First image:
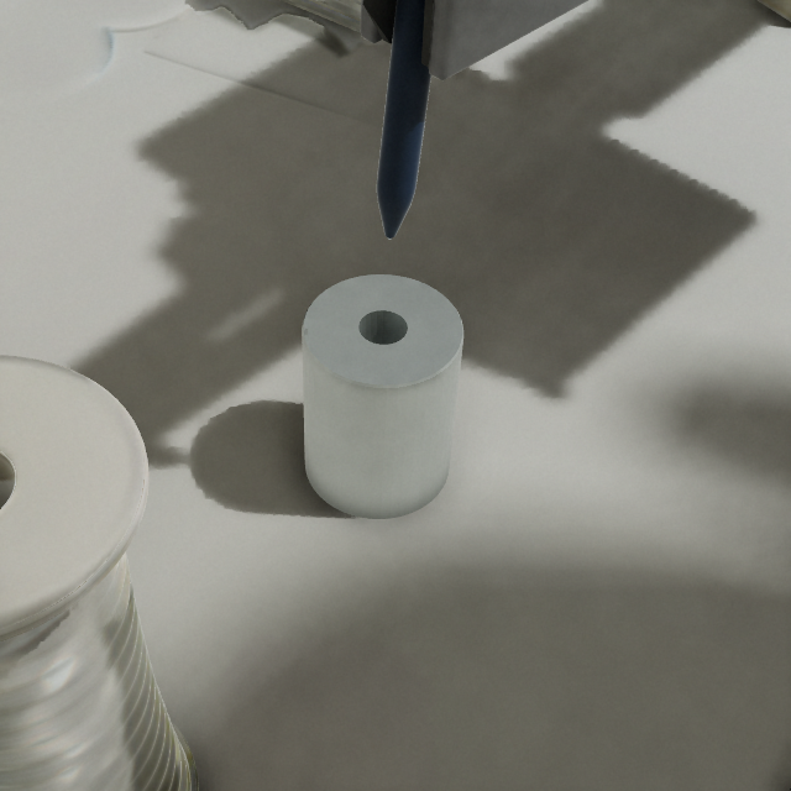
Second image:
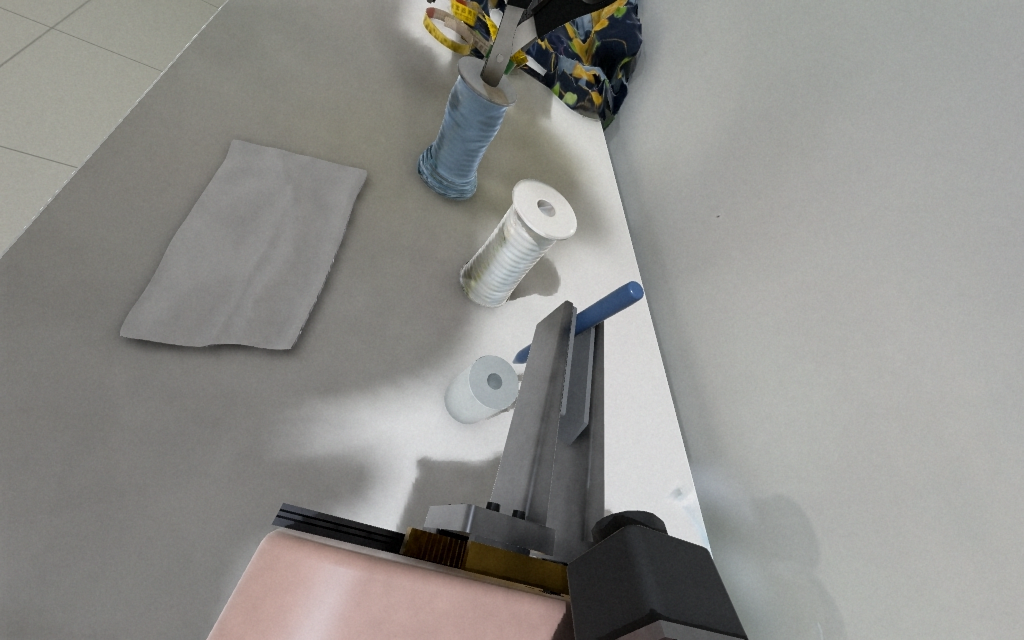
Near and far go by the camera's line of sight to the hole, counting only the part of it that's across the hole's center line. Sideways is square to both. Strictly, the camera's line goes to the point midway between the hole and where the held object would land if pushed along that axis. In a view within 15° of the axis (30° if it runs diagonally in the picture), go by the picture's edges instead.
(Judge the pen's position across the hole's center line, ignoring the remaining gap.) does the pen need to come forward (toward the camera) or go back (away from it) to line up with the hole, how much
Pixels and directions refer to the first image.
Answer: back, 3.1 mm
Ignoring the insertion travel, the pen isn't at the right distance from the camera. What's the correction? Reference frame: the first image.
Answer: Move it farther from the camera.
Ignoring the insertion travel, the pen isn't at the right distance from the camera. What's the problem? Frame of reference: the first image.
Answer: It's too close to the camera.
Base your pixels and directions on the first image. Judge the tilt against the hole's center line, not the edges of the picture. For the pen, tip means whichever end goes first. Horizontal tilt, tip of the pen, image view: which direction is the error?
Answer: Left
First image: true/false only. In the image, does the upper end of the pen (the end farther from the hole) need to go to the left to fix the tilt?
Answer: true
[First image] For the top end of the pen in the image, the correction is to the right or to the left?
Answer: left
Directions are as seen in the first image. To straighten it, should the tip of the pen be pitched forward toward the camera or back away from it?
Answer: The tip should be pitched back away from the camera.
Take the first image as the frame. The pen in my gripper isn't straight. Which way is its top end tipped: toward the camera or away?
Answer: Away from the camera.
